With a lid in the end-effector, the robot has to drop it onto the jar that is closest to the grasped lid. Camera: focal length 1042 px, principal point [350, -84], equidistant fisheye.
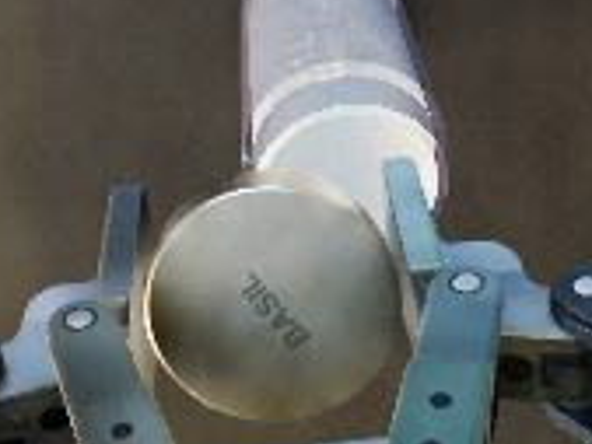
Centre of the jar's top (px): [346, 157]
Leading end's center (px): [271, 284]
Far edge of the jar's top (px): [353, 236]
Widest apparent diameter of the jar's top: 201 px
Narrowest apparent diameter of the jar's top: 165 px
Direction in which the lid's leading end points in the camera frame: [-0.07, 0.01, 1.00]
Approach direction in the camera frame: [-0.10, -0.33, 0.94]
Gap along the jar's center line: 36 mm
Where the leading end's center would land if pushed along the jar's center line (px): [266, 178]
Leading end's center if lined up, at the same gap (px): [364, 260]

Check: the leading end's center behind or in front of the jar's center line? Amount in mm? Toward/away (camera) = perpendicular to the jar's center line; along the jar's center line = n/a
3 mm behind

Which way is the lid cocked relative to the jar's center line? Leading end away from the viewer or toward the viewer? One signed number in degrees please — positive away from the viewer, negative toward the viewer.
20

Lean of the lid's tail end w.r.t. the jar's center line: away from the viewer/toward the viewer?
Toward
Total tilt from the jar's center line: 20°
